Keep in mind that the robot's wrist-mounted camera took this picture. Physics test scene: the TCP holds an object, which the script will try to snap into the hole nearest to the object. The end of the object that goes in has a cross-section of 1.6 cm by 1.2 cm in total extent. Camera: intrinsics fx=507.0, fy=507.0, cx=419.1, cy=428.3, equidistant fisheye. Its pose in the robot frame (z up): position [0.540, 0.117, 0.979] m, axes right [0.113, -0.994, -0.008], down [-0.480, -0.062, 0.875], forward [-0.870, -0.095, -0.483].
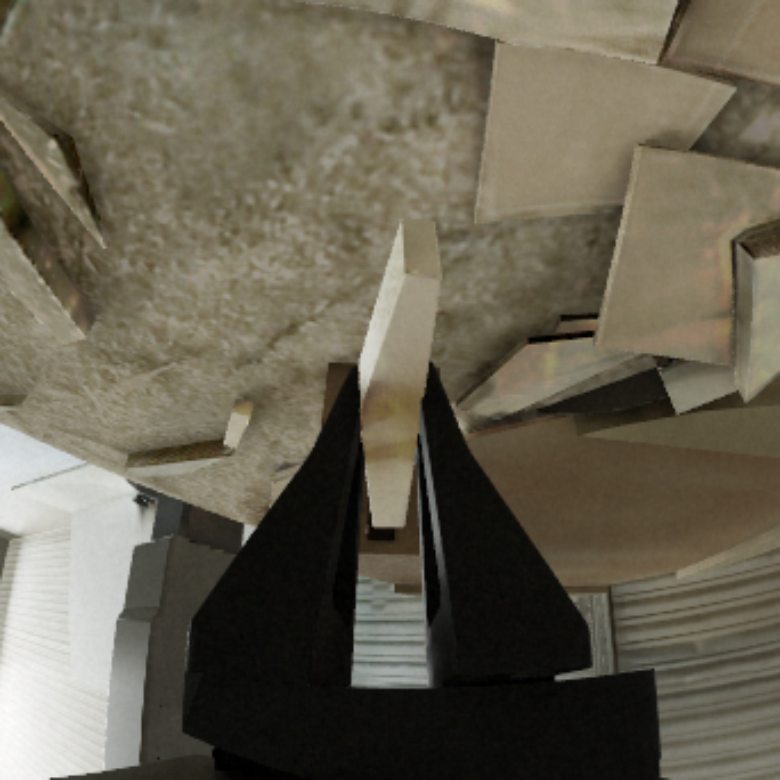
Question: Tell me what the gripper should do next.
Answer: Roll the object 3° clockwise, as seen from its rear end. Move the object 2.1 mm left and 4.9 mm away from the camera. Then push it straight in.

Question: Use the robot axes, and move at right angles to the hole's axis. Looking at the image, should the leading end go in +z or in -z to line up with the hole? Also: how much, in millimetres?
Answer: 4.9 mm -z

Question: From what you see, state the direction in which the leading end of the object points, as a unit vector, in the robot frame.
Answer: [-1.00, -0.04, 0.03]

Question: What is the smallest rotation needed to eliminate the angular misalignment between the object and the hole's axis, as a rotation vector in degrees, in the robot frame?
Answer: [0, -2, -1]

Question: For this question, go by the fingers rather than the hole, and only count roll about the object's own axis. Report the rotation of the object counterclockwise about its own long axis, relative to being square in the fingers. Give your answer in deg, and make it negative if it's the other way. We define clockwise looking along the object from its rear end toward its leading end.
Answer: 2
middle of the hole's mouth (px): (381, 521)
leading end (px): (388, 507)
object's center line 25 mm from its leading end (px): (389, 477)
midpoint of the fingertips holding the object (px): (391, 376)
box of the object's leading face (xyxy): [372, 487, 404, 528]
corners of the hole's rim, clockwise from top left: (367, 502), (397, 503), (396, 541), (365, 540)

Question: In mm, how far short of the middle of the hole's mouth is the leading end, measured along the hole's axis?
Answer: Hard to tell at this size: about 19 to 42 mm. A closer look would settle it.
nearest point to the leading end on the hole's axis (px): (383, 494)
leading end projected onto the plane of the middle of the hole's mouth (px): (386, 532)
